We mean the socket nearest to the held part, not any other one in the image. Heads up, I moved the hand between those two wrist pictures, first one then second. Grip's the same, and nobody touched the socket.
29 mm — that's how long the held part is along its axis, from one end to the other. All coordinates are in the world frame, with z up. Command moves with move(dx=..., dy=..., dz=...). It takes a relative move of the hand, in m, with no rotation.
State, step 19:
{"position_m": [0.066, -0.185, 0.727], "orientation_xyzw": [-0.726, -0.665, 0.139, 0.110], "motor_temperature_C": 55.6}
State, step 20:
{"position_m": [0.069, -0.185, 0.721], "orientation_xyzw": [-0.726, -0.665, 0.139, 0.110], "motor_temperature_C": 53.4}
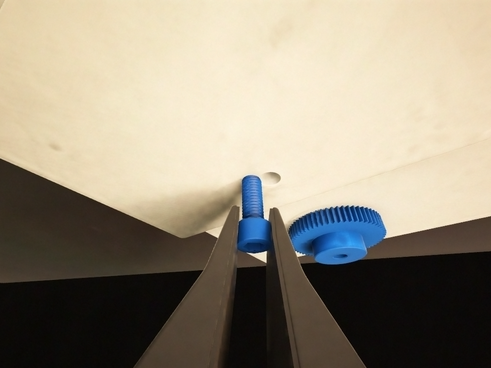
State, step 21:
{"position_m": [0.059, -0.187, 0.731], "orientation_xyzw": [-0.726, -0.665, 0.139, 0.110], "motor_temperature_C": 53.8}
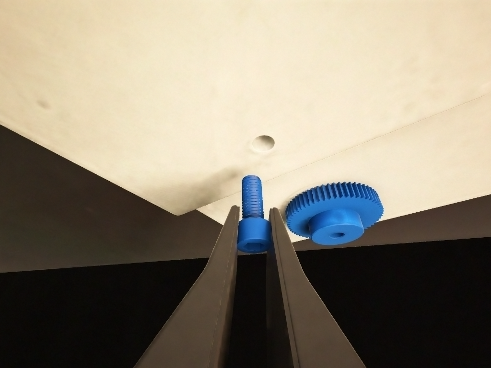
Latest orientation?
[-0.726, -0.665, 0.139, 0.110]
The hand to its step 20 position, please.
move(dx=0.010, dy=0.002, dz=-0.010)
